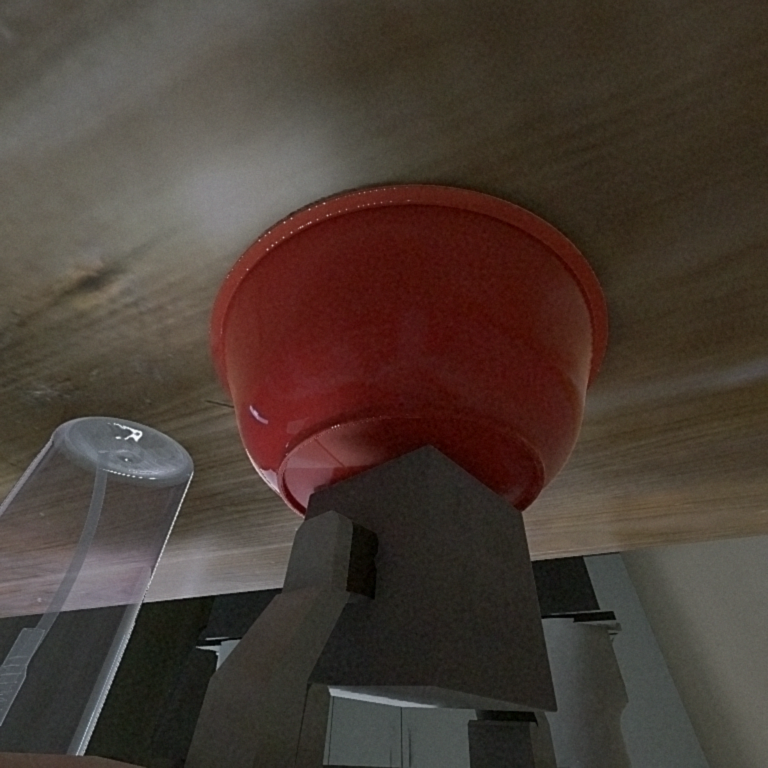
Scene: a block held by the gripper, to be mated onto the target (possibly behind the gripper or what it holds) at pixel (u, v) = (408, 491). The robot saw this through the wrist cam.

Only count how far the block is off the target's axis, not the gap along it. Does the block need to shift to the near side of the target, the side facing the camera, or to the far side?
near
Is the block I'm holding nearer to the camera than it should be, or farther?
It's farther than it should be.
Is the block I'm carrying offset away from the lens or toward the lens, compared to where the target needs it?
It's offset away from the lens.
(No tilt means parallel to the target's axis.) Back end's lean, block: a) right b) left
b
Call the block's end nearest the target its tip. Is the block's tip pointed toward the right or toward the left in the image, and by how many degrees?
Toward the right, 3°
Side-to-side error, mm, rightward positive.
2.2 mm
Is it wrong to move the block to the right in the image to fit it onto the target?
Yes
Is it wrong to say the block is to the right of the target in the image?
No
